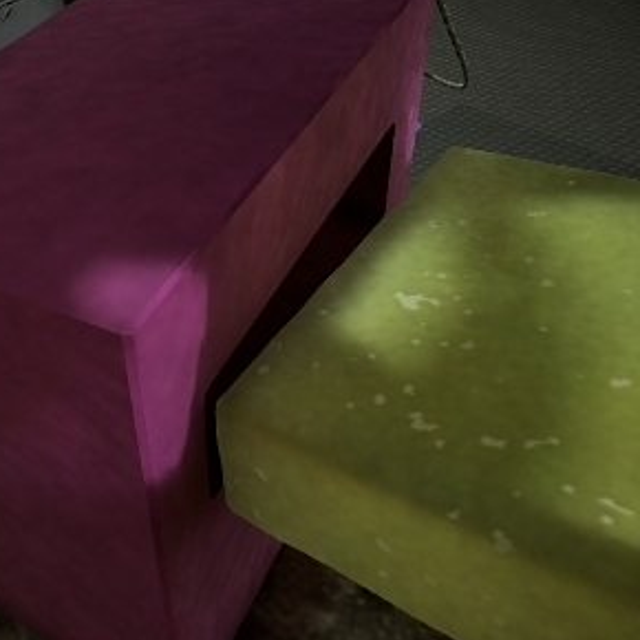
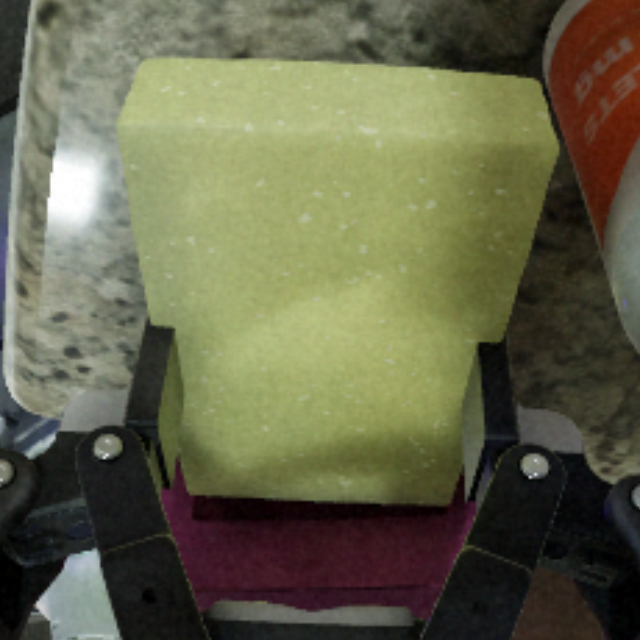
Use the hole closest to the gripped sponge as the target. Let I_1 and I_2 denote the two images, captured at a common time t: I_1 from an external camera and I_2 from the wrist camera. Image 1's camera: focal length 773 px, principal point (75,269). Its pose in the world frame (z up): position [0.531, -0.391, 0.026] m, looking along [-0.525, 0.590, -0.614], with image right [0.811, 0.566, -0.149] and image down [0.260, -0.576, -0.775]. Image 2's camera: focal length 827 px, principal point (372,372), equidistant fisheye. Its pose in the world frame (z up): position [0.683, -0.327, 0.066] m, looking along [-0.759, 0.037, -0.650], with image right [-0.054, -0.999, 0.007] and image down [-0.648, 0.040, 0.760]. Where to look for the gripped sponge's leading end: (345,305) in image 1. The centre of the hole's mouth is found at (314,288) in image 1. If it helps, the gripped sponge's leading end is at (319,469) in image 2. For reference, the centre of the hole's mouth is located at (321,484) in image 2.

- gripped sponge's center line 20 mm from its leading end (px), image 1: (488,354)
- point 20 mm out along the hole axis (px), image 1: (458,328)
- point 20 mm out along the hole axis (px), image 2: (313,440)
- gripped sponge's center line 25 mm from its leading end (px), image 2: (322,415)
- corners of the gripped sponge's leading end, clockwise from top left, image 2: (195,430), (446,441), (450,508), (186,497)
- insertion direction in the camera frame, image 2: [0.05, 0.65, 0.76]
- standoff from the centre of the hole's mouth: 4.7 mm
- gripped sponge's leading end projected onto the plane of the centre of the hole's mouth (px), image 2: (321,479)
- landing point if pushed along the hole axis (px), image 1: (314,297)
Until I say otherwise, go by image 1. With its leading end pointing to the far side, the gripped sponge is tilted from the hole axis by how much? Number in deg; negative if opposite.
8
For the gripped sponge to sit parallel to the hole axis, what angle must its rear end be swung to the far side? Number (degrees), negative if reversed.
8
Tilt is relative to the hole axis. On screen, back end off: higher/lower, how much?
Lower, 3°
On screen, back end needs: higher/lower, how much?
Higher, 3°
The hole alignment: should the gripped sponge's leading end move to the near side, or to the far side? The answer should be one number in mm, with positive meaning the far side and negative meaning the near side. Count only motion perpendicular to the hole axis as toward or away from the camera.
-1.2
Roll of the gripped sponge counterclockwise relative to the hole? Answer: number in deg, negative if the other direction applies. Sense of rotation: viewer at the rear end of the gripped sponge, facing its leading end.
0
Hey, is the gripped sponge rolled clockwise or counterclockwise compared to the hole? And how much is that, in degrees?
0°
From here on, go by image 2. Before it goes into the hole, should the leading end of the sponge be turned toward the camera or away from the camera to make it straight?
toward
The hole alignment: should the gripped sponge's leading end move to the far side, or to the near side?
near side
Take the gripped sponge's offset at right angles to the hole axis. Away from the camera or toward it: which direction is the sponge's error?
Away from the camera.
